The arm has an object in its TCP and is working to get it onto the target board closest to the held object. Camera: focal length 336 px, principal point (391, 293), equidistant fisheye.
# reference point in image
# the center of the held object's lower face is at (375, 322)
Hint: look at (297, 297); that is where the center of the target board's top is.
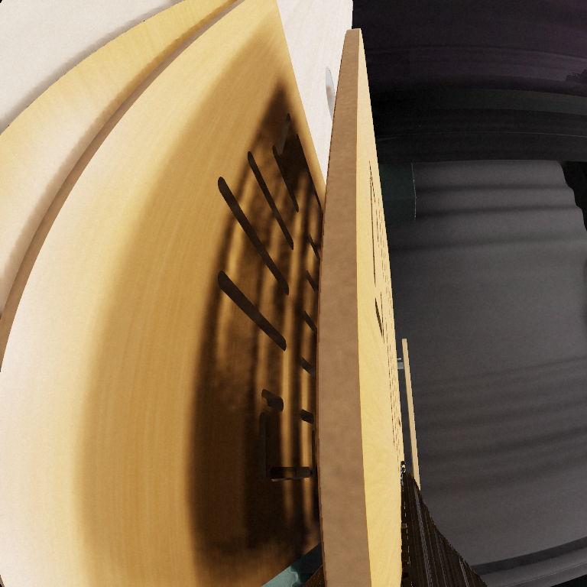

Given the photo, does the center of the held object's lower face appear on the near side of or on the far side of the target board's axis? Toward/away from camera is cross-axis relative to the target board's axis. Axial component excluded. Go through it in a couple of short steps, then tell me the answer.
Leading end at (375, 322), target board at (297, 297)
Gap along the axis ≈ 20.6 mm
Pushed straight on, it lands at (313, 327)
Its miss has a component of 13.9 px to the far side
Scale that way ≈ 0.89 px/mm
Offset = 13.9 / 0.89 = 15.6 mm
Final answer: far side

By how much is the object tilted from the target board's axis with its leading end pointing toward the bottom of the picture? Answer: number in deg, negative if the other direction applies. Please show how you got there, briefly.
Leading end at (375, 322)
10 mm back along its center line: (406, 320)
If it were straight, that would be at (406, 319)
The difference has a component of 0.2 px toward the bottom of the picture
At about 3.1 px/mm, that's 0.2 / 3.1 = 0.1 mm
Its back end leans asin(0.1 / 10) = 1° that way, so its leading end points toward the top of the picture
Final answer: -1

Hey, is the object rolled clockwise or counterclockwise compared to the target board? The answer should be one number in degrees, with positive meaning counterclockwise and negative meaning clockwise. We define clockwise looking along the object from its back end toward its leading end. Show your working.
Across its leading end, its midline runs from (369, 175) to (389, 547)
Matched to the target board, that would run from (369, 175) to (389, 547)
So it's rolled about 0°
Final answer: 0

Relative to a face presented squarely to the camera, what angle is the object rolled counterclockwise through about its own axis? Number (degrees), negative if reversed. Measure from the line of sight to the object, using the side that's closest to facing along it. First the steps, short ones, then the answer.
Across its leading end, its midline runs from (369, 175) to (389, 547)
Square to the camera, that would run from (361, 131) to (393, 513)
So it's rolled about 24° clockwise
Final answer: -24

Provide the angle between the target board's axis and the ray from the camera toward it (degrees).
73°

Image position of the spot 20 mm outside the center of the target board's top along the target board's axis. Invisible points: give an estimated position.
(366, 291)

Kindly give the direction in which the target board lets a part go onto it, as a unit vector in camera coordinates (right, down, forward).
[-1.00, 0.09, 0.02]

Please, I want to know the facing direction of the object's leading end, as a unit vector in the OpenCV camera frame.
[-1.00, 0.09, 0.02]

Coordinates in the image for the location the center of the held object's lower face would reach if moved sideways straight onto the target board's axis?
(368, 290)
